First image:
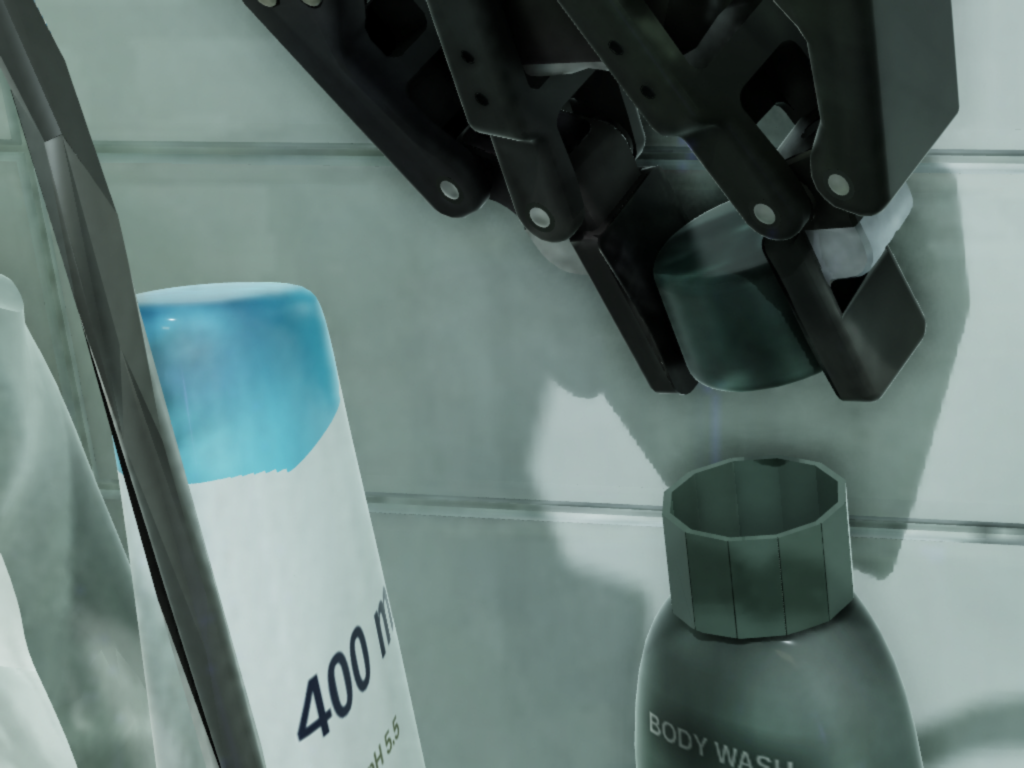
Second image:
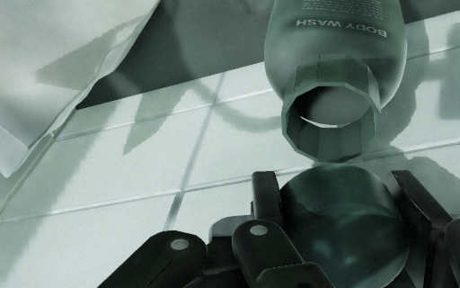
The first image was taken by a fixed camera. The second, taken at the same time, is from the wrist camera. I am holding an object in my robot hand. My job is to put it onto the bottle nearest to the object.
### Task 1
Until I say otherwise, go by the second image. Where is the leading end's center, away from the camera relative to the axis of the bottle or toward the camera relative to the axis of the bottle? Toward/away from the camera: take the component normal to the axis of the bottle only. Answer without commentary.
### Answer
Away

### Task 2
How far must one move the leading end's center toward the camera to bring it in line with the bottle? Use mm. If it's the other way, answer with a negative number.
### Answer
17.9

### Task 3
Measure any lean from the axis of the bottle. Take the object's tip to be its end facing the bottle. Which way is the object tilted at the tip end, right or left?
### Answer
Left

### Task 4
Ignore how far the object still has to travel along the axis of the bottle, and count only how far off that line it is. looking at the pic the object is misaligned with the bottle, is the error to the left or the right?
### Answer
to the right

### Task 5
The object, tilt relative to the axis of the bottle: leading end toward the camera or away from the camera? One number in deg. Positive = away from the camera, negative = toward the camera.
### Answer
9

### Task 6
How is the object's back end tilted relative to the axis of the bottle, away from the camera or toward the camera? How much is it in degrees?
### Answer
Toward, 9°
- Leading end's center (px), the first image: (790, 343)
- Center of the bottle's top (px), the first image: (753, 496)
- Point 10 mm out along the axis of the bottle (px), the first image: (748, 445)
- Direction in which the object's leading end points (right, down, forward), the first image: [0.36, 0.84, 0.41]
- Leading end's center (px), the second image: (330, 209)
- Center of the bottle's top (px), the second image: (330, 124)
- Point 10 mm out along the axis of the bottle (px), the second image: (329, 142)
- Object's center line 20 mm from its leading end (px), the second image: (343, 249)
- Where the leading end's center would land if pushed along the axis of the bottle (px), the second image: (331, 166)
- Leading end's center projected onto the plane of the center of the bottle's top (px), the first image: (801, 453)

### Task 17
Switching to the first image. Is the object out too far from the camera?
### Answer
Yes

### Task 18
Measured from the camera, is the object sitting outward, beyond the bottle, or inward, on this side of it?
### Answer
Outward
